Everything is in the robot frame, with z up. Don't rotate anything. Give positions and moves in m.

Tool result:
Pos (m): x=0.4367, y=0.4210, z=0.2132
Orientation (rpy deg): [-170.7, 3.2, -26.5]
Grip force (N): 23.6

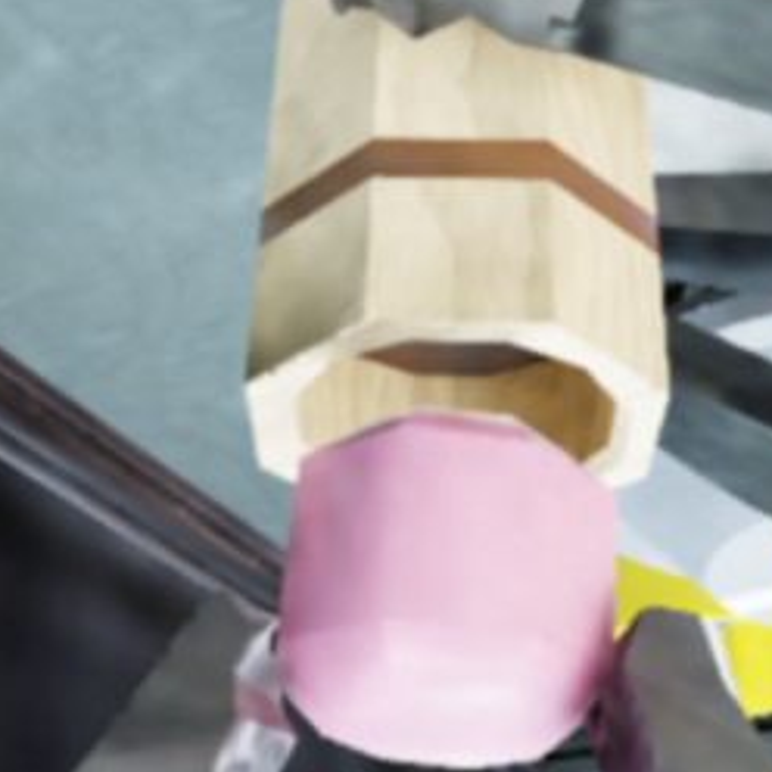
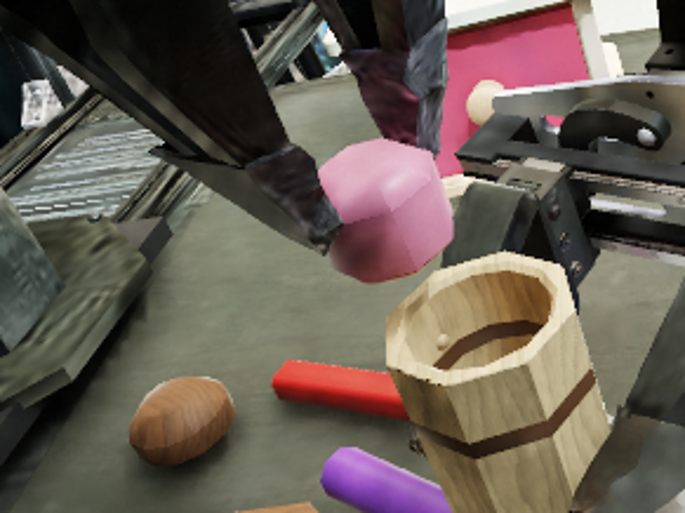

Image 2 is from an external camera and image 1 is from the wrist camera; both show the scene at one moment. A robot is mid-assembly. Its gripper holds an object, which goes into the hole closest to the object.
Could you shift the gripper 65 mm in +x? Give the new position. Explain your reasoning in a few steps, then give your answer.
Now at x=0.4367, y=0.4210, z=0.2132
Move by x=0.0650, y=0.0000, z=0.0000
x: 0.4367 + 0.0650 = 0.5017
y: 0.4210 + 0.0000 = 0.4210
z: 0.2132 + 0.0000 = 0.2132
=> x=0.5017, y=0.4210, z=0.2132
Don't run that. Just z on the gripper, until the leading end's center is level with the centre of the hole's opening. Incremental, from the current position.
x=0.0000, y=0.0000, z=-0.0127
